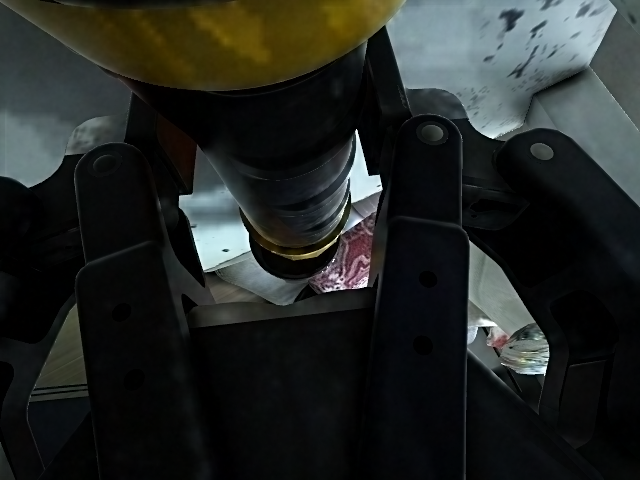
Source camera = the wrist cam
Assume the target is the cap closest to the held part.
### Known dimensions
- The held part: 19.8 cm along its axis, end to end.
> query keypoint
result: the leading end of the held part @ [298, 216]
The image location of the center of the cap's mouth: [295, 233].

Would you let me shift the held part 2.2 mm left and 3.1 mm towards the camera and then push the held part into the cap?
No. Swing the held part's back end 4 degrees right and 5 degrees away from the camera, pivoting on its leading end. Then make that move, and slide it straight in.
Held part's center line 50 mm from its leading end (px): [289, 178]
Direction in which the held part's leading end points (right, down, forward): [0.01, 0.22, 0.97]
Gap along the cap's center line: 17.9 mm
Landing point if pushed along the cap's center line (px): [299, 228]
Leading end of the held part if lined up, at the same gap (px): [294, 222]
